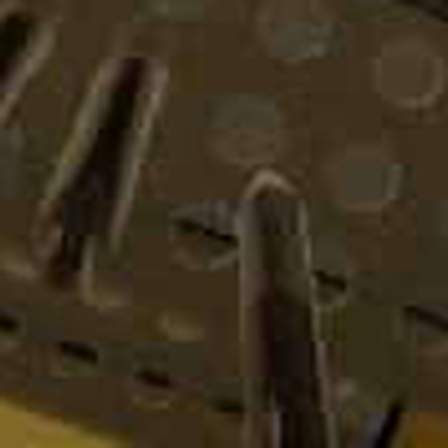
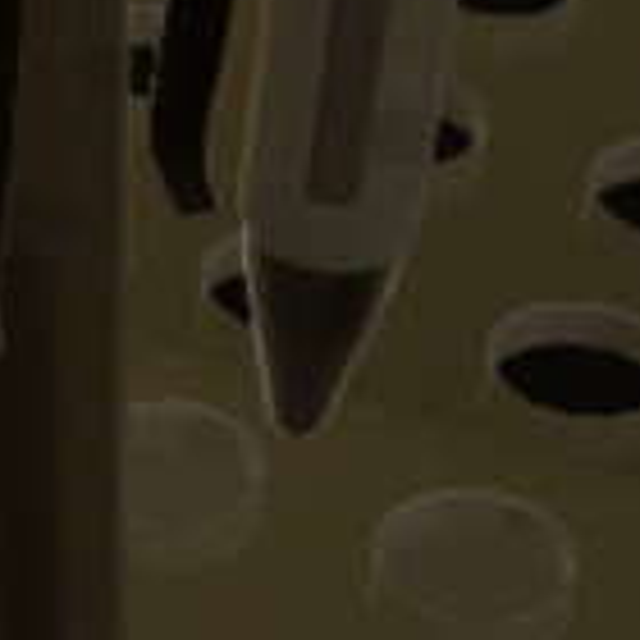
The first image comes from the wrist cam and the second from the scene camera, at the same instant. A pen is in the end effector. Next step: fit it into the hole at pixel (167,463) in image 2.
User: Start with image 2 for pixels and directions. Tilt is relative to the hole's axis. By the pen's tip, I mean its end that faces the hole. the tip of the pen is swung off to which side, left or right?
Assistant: left
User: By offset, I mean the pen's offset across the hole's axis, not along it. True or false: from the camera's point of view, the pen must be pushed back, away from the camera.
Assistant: False
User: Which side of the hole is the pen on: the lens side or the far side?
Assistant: the far side
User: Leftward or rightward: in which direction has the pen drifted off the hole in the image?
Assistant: Rightward
